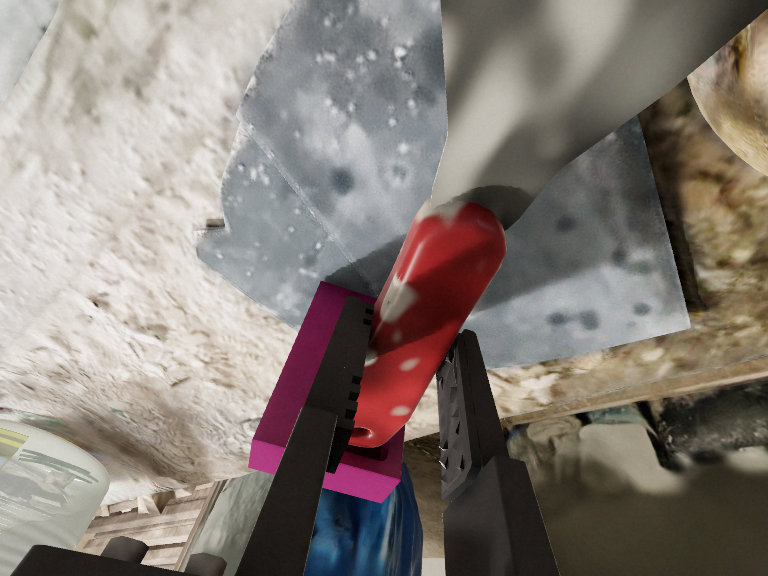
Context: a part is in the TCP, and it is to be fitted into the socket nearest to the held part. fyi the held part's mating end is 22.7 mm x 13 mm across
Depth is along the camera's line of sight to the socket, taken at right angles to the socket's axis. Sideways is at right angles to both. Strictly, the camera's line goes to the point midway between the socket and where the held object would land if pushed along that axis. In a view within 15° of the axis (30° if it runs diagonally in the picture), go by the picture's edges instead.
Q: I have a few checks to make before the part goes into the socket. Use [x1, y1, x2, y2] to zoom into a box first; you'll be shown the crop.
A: [270, 300, 490, 520]
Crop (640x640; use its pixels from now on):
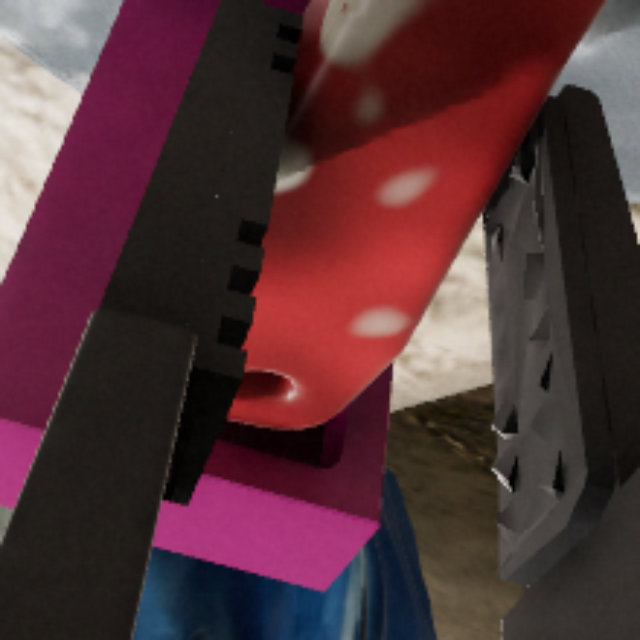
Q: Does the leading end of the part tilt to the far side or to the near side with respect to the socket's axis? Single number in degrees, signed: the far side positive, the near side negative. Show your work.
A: If it were straight, the part would be seen about 30° from end-on
It's seen about 26° from end-on
Its back end leans 30 - 26 = 4° to the near side, so its leading end points to the far side
=> 4
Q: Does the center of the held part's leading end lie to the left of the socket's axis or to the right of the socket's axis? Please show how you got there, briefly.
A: Leading end at (248, 379), socket at (261, 397)
Gap along the axis ≈ 2.3 mm
Pushed straight in, it lands at (244, 387)
Its miss has a component of 20.1 px left
Scale that way ≈ 7.69 px/mm
Offset = 20.1 / 7.69 = 2.6 mm
=> left
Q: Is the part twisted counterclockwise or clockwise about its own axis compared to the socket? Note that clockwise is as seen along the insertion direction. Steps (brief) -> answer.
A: Across its leading end, its midline runs from (198, 368) to (297, 390)
Matched to the socket, that would run from (199, 365) to (297, 393)
So it's rolled about 3° counterclockwise
=> counterclockwise
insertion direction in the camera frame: [-0.30, 0.72, 0.63]
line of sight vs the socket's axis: 29 deg
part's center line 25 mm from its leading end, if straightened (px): (301, 277)
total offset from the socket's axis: 2.6 mm
